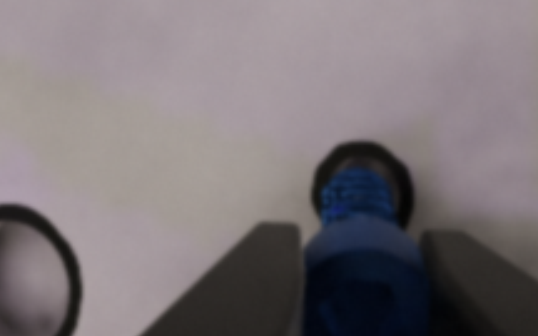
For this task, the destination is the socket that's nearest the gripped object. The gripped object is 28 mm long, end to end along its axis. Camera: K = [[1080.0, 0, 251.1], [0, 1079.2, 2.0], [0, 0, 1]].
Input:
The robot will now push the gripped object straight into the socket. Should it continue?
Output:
No. Swing the gripped object's back end 14° to the left and 12° toward the top of the picture, pivoting on its leading end. Then guide it straight in.
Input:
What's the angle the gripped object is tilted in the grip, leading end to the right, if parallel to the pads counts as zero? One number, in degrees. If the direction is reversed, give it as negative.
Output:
3
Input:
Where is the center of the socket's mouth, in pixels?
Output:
(361, 195)
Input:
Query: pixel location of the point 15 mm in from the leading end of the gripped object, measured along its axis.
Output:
(360, 255)
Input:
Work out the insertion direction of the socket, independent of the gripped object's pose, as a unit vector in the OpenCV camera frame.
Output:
[0.31, 0.01, 0.95]
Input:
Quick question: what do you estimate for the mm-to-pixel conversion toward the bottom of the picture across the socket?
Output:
8.6
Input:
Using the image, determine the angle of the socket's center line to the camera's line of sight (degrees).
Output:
16
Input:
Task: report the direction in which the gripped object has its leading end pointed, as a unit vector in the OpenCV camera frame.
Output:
[0.07, -0.20, 0.98]
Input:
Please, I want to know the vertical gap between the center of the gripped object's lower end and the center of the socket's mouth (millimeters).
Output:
2.0
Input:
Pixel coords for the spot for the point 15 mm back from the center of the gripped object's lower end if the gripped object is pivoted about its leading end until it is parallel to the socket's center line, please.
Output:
(324, 223)
